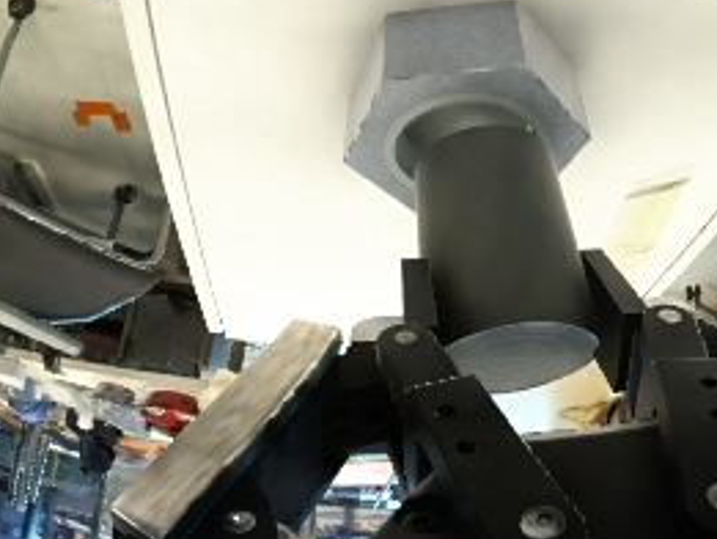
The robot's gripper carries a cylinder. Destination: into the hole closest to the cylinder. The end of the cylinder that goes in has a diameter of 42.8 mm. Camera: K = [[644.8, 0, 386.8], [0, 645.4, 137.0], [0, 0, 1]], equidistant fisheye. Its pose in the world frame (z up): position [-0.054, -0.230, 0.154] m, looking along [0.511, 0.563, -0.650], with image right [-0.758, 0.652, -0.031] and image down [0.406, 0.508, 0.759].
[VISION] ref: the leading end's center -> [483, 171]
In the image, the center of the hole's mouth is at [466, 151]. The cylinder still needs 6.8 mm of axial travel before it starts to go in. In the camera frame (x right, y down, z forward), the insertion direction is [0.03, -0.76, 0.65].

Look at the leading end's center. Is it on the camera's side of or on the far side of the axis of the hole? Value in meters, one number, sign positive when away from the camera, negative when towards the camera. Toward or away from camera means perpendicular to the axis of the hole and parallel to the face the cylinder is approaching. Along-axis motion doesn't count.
0.0017
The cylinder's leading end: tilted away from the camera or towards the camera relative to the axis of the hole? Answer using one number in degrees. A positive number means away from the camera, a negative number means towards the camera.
2
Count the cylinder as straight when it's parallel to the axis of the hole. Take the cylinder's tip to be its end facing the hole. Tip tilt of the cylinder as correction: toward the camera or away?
As correction, the tip should be tilted 2° toward the camera.
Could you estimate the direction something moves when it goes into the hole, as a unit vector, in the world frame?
[0.00, 0.00, -1.00]
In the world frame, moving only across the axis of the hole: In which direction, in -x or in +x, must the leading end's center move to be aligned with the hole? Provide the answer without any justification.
+x
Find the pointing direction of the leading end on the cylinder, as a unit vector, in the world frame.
[0.08, -0.01, -1.00]
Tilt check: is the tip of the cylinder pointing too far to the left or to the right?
left
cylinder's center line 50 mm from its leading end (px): [508, 320]
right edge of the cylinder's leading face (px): [552, 162]
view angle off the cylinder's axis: 51°
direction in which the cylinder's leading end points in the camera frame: [-0.04, -0.72, 0.69]
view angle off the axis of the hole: 51°
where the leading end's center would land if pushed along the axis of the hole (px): [482, 154]
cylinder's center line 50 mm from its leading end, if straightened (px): [494, 325]
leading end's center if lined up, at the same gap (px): [467, 169]
